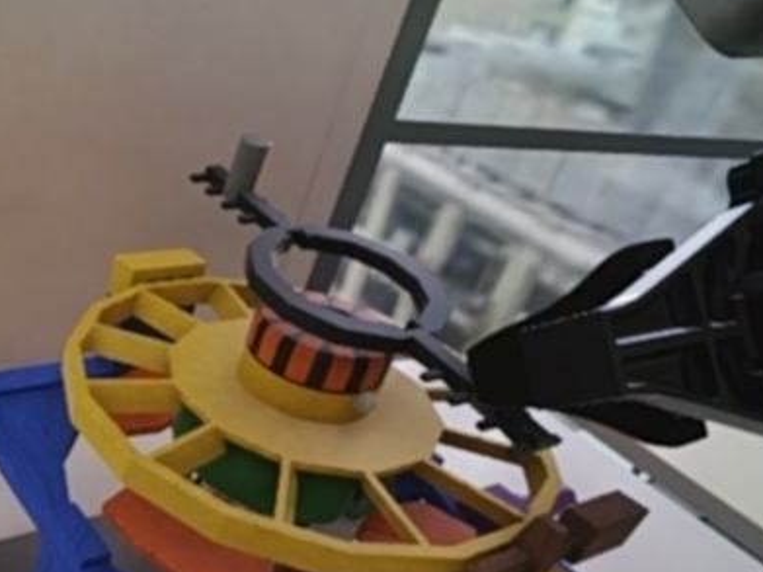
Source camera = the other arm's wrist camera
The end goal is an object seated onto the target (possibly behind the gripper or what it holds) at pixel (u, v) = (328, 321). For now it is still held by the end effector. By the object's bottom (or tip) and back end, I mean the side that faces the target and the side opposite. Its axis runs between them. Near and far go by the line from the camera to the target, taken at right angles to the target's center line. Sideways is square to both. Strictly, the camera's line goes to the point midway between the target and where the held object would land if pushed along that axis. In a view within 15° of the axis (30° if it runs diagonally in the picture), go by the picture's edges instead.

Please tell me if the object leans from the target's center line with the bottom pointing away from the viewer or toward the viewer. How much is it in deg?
6° away
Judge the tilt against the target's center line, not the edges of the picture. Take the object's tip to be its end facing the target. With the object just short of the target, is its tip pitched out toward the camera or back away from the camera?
Back away from the camera
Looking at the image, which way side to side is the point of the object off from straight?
Left
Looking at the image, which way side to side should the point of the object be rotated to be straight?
Right
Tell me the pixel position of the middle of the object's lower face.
(341, 291)
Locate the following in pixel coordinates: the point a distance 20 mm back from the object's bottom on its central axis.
(361, 250)
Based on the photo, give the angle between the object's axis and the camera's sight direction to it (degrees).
64
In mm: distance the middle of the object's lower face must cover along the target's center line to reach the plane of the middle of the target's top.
15 mm
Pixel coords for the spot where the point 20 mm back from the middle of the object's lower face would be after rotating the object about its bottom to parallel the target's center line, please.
(358, 248)
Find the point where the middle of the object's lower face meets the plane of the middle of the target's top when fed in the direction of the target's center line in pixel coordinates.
(328, 322)
